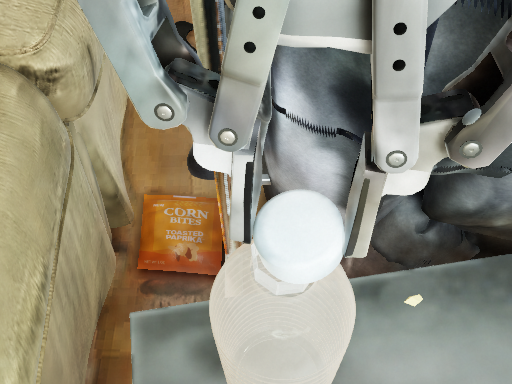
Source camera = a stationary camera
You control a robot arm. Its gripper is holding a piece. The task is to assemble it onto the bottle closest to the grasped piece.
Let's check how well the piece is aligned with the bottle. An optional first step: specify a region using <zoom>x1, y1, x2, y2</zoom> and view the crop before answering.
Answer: <zoom>210, 170, 400, 360</zoom>
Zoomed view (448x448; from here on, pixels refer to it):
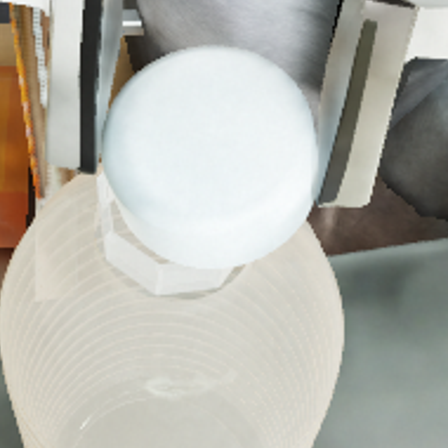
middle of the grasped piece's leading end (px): [216, 174]
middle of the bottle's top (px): [177, 197]
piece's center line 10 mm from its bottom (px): [206, 142]
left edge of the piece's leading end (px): [116, 171]
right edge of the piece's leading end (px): [319, 178]
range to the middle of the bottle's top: 19.6 cm
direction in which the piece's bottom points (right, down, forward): [0.20, 0.53, 0.82]
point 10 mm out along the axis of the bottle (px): [179, 167]
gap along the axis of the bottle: 5 mm
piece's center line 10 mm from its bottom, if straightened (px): [220, 143]
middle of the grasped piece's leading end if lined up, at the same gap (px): [178, 182]
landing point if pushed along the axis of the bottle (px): [214, 189]
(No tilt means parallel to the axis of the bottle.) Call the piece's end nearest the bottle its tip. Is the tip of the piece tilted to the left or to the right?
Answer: The tip is tilted to the right.
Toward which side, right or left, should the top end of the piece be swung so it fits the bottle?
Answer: right
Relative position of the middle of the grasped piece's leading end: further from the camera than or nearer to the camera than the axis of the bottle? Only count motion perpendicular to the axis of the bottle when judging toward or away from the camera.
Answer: further
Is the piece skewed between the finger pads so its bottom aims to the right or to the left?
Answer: right
